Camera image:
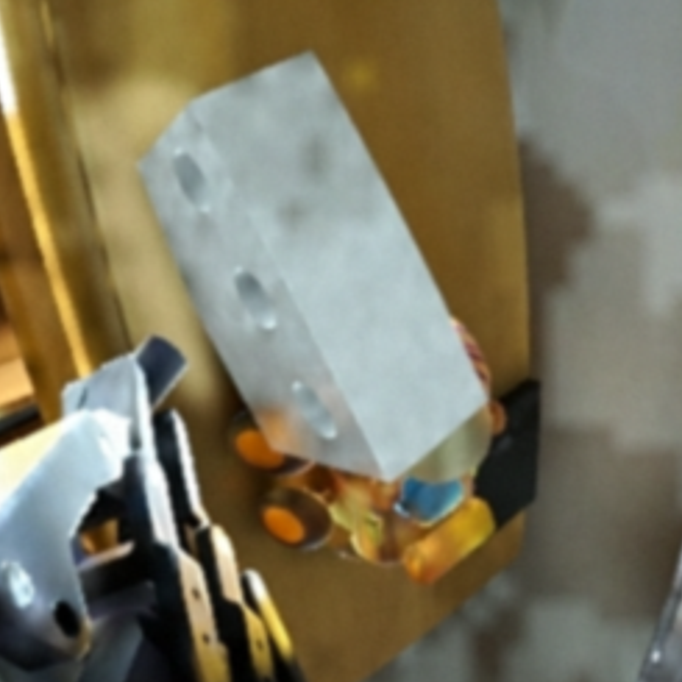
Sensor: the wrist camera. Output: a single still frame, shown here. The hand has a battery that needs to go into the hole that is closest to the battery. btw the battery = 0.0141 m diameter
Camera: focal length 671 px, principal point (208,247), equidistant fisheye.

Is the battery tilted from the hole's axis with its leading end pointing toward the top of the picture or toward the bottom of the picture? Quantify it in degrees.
Up, 20 degrees
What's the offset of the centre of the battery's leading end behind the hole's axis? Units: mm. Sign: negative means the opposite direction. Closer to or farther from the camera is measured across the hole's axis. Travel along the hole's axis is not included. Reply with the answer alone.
+4.7
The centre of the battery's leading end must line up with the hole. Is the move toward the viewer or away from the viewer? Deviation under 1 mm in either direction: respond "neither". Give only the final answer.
Toward
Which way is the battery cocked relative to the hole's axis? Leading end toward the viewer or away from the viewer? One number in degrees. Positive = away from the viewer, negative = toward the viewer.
+7
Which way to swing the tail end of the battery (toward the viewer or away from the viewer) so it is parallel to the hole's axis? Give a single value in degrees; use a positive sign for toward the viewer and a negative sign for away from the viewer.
-7
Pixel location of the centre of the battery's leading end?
(169,350)
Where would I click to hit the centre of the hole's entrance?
(254,298)
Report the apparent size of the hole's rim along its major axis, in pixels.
68 px
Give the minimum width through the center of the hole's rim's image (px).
25 px
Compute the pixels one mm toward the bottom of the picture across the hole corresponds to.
3.4
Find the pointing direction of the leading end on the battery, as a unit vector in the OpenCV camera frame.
[0.57, -0.68, 0.47]
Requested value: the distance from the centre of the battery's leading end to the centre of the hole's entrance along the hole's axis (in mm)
29.0 mm
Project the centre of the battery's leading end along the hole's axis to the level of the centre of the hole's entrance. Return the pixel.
(250,302)
